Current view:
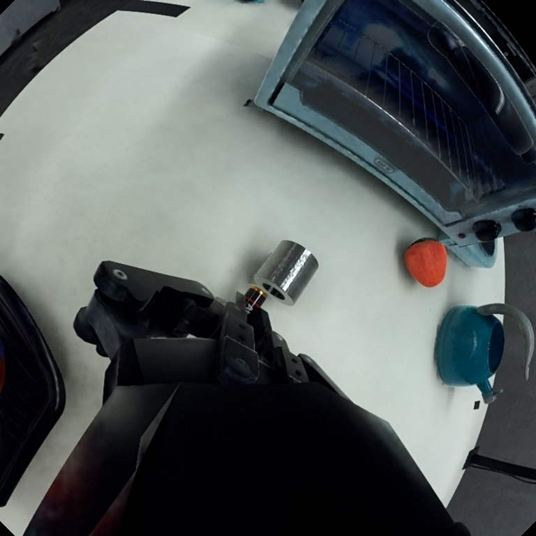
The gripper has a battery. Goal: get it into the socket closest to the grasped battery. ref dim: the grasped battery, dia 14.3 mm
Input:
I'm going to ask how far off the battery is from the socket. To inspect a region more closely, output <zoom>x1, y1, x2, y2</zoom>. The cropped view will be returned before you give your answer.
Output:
<zoom>210, 220, 310, 320</zoom>
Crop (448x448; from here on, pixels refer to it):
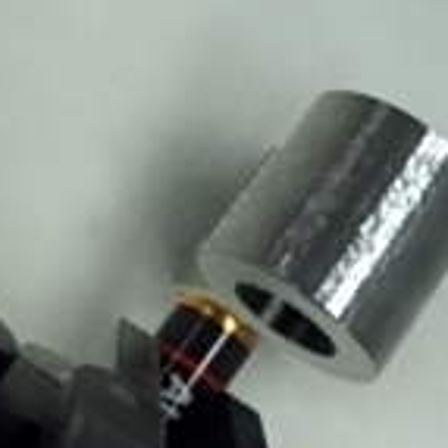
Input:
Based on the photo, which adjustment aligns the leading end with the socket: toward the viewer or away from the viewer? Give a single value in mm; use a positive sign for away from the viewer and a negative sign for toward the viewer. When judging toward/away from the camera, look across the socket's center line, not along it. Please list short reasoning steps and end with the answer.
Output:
Leading end at (221, 317), socket at (285, 320)
Gap along the axis ≈ 6.7 mm
Pushed straight in, it lands at (245, 283)
Its miss has a component of 7.2 px toward the viewer
Scale that way ≈ 1.64 px/mm
Offset = 7.2 / 1.64 = 4.4 mm
Answer: 4.4
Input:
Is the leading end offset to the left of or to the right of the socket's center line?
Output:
left
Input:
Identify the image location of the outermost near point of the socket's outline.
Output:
(296, 307)
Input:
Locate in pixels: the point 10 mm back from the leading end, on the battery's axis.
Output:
(184, 369)
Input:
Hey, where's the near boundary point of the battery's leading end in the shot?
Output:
(226, 308)
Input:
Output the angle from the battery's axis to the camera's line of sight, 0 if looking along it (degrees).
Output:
77
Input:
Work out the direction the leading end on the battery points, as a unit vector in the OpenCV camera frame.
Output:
[0.55, -0.77, 0.32]
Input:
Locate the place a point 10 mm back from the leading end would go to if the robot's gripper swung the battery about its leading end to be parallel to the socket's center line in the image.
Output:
(183, 369)
